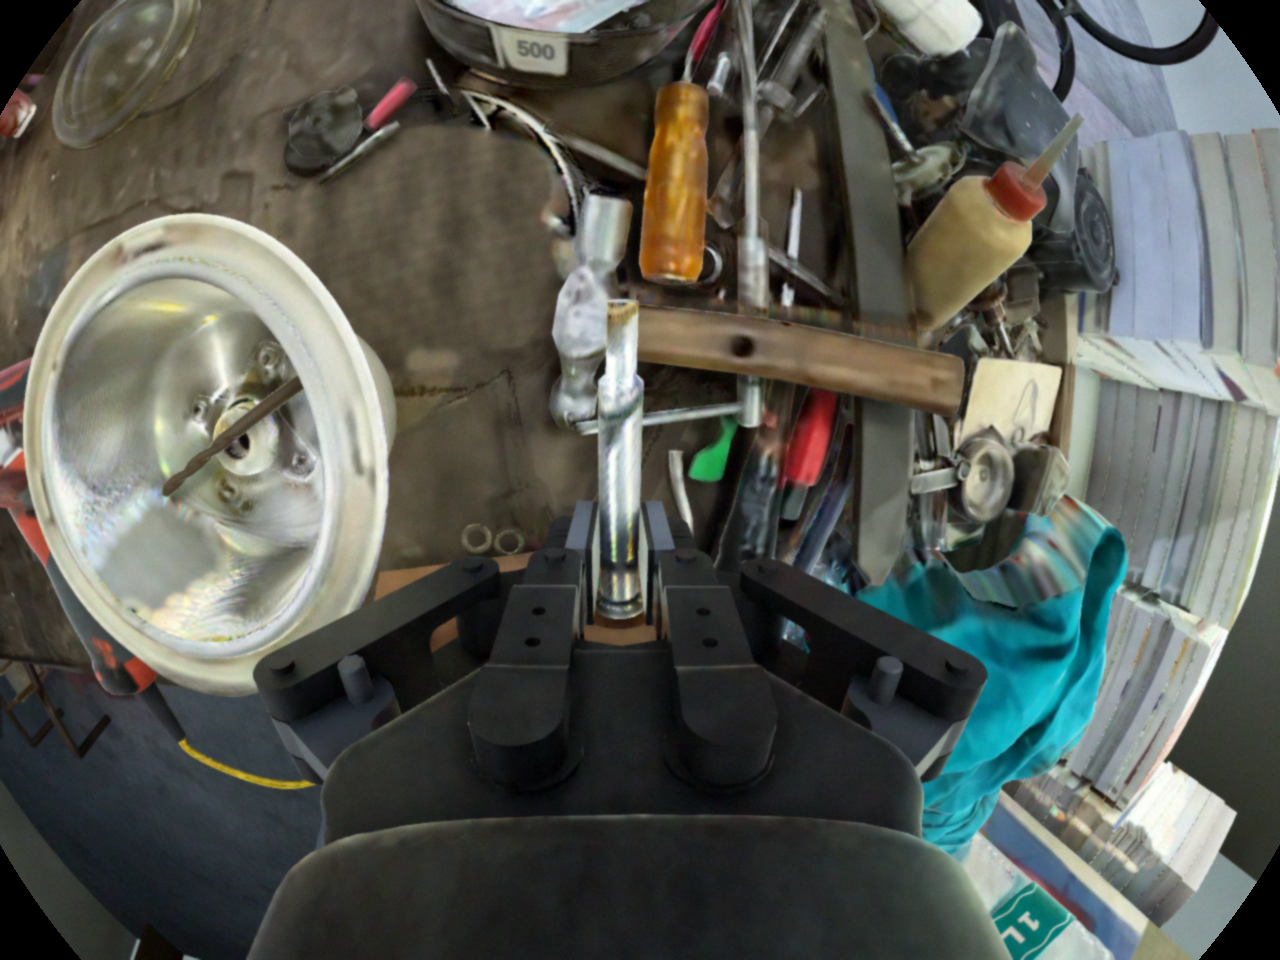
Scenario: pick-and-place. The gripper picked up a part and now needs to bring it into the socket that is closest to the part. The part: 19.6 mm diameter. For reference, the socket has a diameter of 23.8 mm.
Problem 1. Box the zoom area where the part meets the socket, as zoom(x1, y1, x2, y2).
zoom(480, 390, 790, 700)
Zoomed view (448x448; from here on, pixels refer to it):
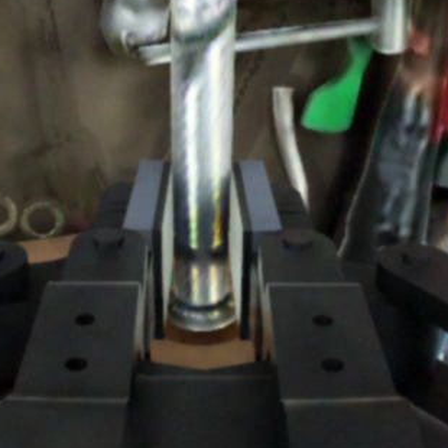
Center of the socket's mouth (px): (201, 319)
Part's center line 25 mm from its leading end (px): (201, 216)
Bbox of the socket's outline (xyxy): [151, 296, 252, 345]
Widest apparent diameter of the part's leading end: 83 px
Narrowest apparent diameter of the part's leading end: 55 px
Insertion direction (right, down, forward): [0.00, 0.97, 0.25]
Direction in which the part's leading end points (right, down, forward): [-0.03, 0.89, 0.46]
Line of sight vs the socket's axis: 61°
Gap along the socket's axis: 3.7 mm
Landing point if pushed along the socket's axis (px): (201, 318)
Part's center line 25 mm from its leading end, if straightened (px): (198, 204)
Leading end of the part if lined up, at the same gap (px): (201, 305)

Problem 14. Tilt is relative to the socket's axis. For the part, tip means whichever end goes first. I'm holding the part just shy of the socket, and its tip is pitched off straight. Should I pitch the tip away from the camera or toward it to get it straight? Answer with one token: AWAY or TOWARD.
TOWARD

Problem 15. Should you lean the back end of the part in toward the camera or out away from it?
away
